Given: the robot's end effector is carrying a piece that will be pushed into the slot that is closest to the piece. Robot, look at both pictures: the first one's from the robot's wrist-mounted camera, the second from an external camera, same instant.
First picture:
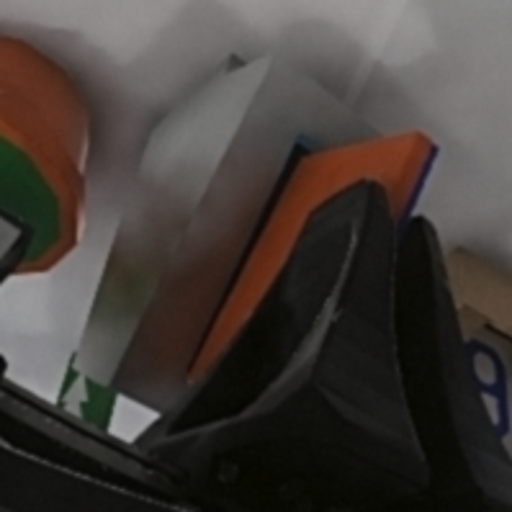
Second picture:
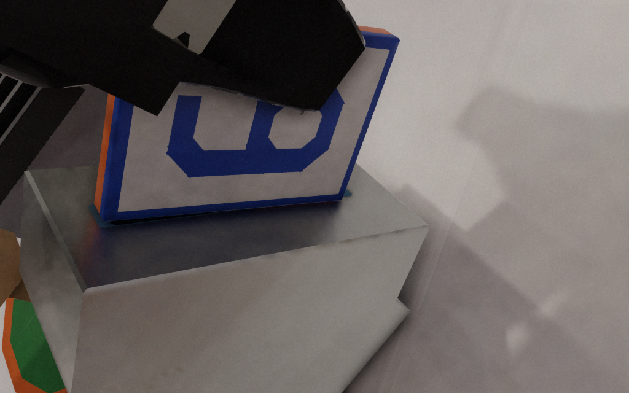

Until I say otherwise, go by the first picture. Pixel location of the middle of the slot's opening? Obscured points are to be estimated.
(255, 259)
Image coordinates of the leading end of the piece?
(256, 270)
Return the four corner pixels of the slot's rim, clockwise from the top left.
(296, 140), (319, 157), (212, 385), (185, 372)
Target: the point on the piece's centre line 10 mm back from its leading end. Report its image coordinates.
(275, 270)
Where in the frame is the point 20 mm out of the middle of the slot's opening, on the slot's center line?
(295, 260)
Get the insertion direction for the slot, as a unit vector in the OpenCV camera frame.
[-0.55, 0.13, 0.83]
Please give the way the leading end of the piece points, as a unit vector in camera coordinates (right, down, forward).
[-0.55, 0.14, 0.83]
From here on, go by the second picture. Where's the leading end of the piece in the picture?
(232, 202)
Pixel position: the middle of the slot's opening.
(237, 199)
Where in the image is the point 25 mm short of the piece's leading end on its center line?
(253, 118)
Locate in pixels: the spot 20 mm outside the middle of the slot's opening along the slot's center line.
(253, 134)
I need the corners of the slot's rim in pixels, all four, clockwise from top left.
(100, 204), (329, 180), (345, 195), (112, 225)
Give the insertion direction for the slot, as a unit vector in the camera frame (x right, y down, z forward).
[-0.28, 0.83, 0.49]
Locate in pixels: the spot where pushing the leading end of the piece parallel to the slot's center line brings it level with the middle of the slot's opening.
(231, 203)
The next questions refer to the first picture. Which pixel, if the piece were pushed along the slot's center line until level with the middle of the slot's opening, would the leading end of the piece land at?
(256, 270)
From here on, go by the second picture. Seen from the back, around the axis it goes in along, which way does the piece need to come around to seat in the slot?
Counterclockwise
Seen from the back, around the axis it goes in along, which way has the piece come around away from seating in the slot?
Clockwise
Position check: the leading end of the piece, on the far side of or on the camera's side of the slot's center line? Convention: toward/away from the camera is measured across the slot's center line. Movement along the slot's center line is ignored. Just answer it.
Camera's side
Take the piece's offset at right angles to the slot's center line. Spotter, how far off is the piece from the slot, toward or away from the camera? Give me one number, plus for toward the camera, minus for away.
+2.7 mm
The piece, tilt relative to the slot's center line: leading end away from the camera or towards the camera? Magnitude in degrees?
Towards, 1°
